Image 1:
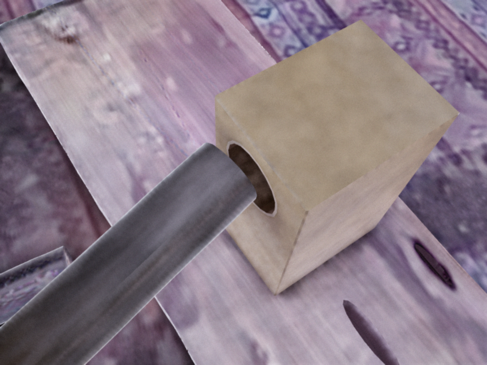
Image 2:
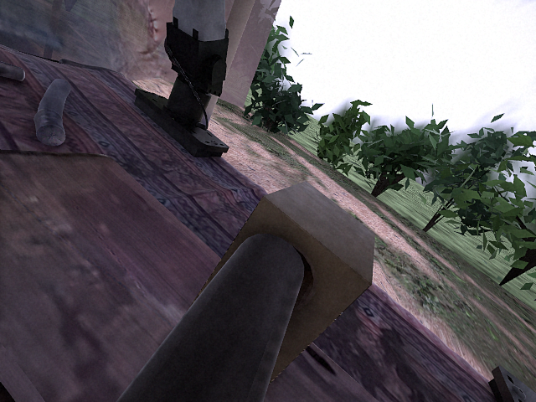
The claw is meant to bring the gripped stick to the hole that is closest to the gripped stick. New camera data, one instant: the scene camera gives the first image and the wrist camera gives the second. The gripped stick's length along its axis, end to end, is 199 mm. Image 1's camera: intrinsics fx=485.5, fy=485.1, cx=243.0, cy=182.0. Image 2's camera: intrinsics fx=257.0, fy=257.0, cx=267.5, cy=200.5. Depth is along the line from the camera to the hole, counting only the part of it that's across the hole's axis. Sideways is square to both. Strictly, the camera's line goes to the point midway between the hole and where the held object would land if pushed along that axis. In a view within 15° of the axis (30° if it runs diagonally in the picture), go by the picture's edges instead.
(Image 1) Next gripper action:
Tilt the gripped stick's back end 13° up in the image and 3° closer to the camera, pivoting on its leading end. Shift the gripped stick 0.54 cm down in the image and 0.21 cm farther from the camera. Then slide it straight in.
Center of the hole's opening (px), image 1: (251, 179)
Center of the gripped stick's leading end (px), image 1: (229, 171)
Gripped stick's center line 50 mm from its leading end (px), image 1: (103, 290)
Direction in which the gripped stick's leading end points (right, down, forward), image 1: [0.70, -0.67, 0.23]
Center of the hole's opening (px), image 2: (278, 274)
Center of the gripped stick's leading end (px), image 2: (269, 264)
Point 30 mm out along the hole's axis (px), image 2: (234, 326)
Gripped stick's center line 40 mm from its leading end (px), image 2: (205, 385)
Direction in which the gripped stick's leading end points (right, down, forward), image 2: [0.31, -0.37, 0.88]
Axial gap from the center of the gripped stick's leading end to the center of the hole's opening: 0.52 cm
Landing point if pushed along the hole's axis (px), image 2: (275, 258)
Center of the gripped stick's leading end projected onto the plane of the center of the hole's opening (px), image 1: (243, 162)
